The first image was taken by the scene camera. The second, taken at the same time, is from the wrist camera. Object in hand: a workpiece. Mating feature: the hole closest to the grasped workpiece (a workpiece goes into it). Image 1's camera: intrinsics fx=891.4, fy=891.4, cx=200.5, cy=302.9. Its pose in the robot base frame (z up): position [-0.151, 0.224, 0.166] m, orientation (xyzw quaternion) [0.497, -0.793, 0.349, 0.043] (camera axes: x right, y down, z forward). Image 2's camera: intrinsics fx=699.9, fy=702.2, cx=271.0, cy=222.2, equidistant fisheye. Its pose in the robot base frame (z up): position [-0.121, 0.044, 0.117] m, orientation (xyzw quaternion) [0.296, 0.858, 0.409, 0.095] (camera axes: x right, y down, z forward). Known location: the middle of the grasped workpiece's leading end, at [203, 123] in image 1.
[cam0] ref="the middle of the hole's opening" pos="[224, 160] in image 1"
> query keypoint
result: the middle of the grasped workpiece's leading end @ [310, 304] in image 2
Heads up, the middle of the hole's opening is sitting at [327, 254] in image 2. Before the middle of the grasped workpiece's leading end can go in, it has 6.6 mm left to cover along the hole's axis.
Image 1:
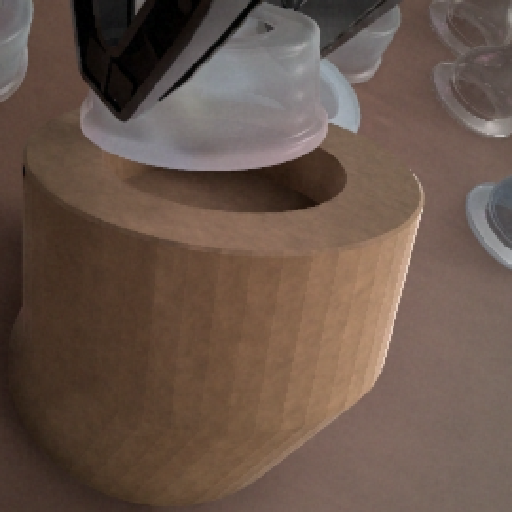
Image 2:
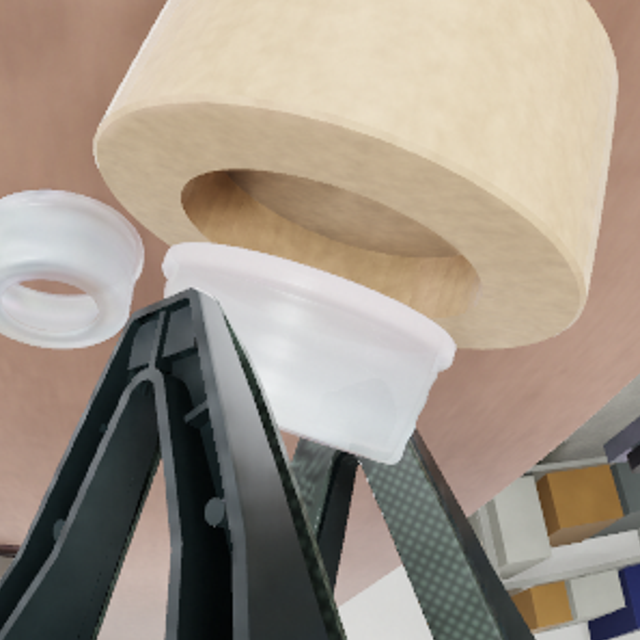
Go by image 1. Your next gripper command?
Tilt the workpiece's rear end 4.1° right, pivoting on its leading end. Shift the workpiece 0.005 m right. Then push it straight in.
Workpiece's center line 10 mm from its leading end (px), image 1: [205, 68]
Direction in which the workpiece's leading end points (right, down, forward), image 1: [-0.03, 0.85, 0.52]
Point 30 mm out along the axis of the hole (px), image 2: [254, 454]
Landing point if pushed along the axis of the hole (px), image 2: [324, 264]
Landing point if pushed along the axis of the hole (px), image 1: [200, 157]
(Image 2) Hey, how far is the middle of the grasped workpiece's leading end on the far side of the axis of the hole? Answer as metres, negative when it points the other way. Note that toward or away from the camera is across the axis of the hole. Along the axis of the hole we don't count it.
+0.005
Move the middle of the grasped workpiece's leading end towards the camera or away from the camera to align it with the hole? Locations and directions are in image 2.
Towards
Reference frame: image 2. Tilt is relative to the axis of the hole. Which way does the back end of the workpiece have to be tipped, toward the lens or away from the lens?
Toward the lens
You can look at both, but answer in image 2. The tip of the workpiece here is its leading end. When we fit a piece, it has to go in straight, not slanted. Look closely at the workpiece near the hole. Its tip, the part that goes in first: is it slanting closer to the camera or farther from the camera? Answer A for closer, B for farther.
A
